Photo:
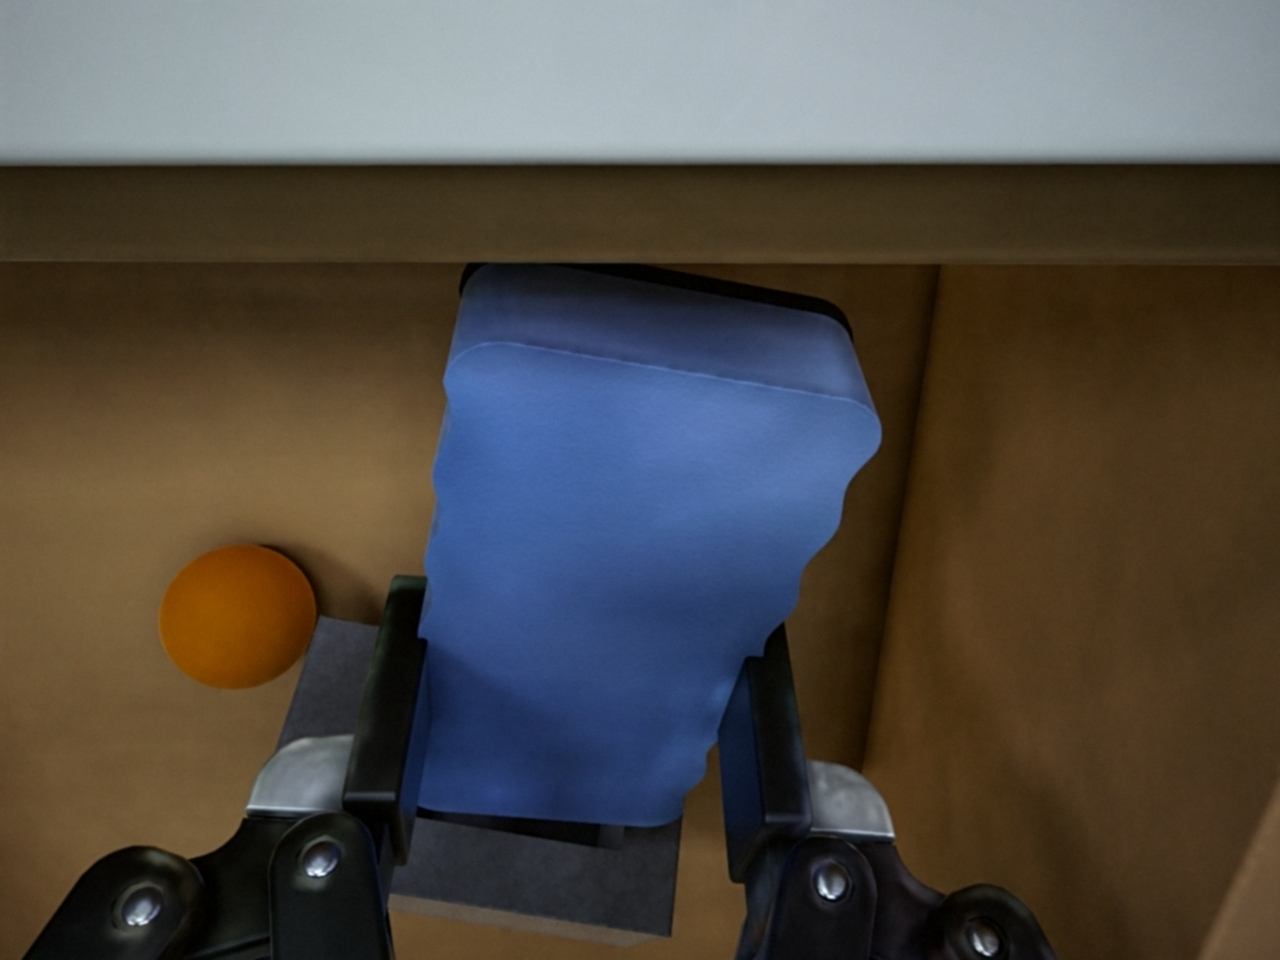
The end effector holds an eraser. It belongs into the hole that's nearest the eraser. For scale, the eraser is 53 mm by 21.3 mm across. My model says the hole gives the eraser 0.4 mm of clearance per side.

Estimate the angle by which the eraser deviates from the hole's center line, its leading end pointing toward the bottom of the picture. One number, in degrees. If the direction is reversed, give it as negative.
17
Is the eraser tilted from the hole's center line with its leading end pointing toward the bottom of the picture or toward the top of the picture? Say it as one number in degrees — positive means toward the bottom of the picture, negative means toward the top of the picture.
17
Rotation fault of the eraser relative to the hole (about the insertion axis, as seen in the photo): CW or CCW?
CCW
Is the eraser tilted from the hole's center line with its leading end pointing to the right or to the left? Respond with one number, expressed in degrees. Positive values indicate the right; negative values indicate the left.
-1
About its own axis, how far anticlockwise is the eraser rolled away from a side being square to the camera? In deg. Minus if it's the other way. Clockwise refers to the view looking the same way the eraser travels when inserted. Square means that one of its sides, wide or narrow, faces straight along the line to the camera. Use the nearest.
12
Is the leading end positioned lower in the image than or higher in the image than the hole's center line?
lower
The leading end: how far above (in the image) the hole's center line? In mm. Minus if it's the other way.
-3.7
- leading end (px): [544, 769]
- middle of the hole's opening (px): [516, 782]
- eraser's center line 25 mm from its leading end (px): [565, 699]
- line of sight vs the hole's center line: 12°
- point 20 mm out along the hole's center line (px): [524, 763]
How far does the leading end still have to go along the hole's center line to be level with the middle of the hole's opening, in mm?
Hard to tell from nearly end-on: roughly 25 to 48 mm. A side view would help.
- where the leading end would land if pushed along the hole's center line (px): [527, 799]
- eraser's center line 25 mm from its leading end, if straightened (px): [561, 739]
